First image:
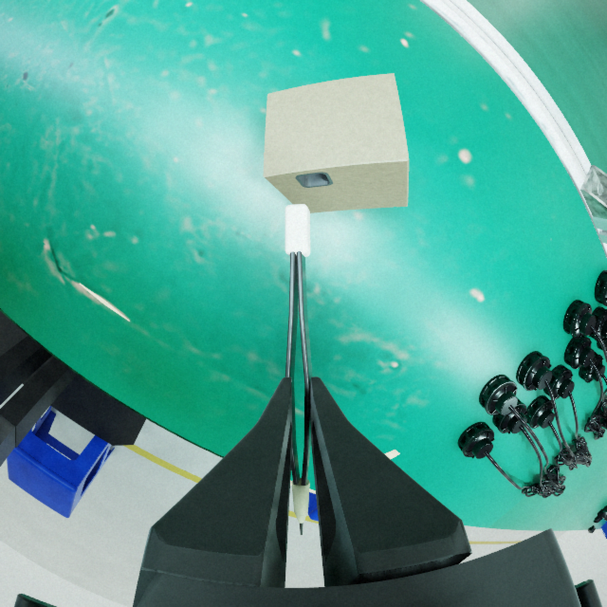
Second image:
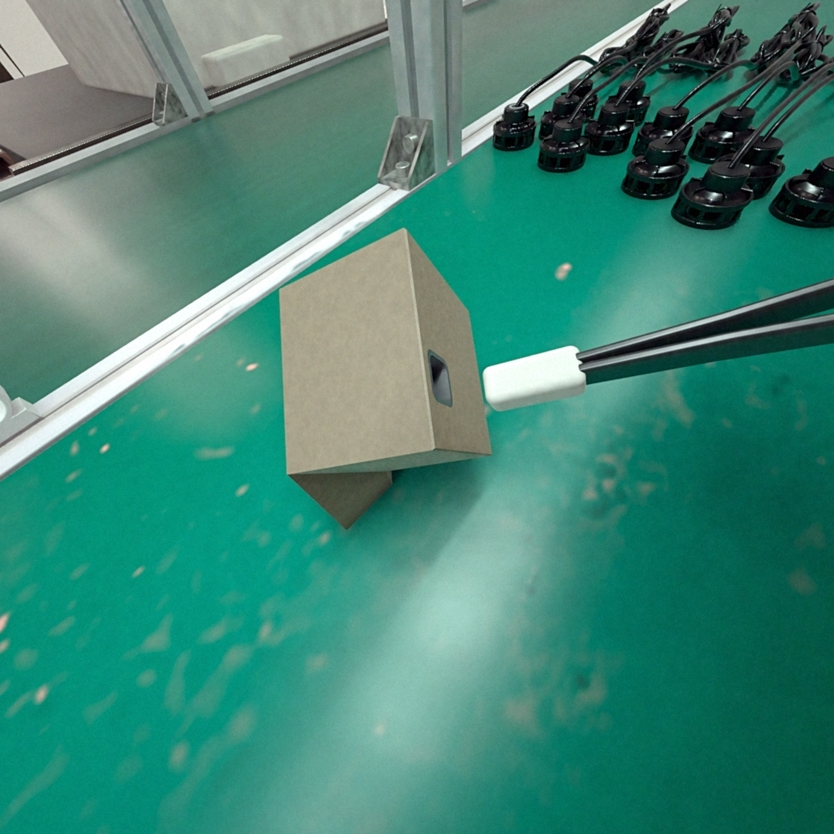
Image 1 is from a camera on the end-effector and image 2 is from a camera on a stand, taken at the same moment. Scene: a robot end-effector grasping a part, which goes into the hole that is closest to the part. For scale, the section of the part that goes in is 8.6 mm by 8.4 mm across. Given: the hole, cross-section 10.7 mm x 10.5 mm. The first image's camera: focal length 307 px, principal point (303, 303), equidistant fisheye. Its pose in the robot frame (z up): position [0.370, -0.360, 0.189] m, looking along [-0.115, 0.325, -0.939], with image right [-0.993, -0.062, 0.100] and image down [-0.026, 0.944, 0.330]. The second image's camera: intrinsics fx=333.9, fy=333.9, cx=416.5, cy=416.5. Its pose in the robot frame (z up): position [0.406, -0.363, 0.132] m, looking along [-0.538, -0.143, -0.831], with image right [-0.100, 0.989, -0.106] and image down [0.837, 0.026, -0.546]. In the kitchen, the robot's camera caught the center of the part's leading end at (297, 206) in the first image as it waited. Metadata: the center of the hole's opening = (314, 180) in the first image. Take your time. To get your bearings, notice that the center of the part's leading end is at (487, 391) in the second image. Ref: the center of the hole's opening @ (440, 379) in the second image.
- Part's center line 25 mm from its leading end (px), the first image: (298, 272)
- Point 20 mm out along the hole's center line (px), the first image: (315, 229)
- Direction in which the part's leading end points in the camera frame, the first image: [-0.01, -1.00, 0.02]
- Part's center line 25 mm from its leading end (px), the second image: (617, 361)
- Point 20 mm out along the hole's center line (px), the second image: (525, 357)
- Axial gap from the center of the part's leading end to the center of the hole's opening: 11 mm
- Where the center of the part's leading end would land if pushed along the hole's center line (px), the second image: (440, 402)
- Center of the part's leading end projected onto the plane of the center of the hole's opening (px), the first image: (297, 180)
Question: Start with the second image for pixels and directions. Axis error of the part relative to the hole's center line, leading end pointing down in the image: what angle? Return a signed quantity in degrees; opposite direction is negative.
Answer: 0
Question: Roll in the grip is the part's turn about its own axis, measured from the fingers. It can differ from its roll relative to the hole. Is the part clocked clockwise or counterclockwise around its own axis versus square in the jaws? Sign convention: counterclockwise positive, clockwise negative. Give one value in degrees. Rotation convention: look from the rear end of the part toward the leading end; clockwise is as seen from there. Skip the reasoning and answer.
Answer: 11
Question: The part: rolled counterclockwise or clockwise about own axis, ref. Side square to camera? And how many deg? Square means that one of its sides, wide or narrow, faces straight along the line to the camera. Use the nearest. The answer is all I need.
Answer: Clockwise, 22°
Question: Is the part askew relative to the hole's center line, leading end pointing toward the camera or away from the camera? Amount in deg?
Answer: Toward, 1°
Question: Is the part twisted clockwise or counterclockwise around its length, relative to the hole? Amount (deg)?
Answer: Clockwise, 8°
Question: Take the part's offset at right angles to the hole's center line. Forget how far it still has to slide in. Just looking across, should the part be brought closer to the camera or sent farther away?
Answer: farther away
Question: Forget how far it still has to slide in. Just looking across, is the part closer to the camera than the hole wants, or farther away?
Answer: closer
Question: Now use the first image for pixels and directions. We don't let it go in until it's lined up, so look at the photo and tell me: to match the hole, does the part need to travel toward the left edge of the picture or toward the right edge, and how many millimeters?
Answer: Toward the right edge, 7 mm
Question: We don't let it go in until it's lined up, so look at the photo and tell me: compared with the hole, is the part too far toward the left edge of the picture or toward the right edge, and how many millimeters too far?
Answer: Toward the left edge, 7 mm
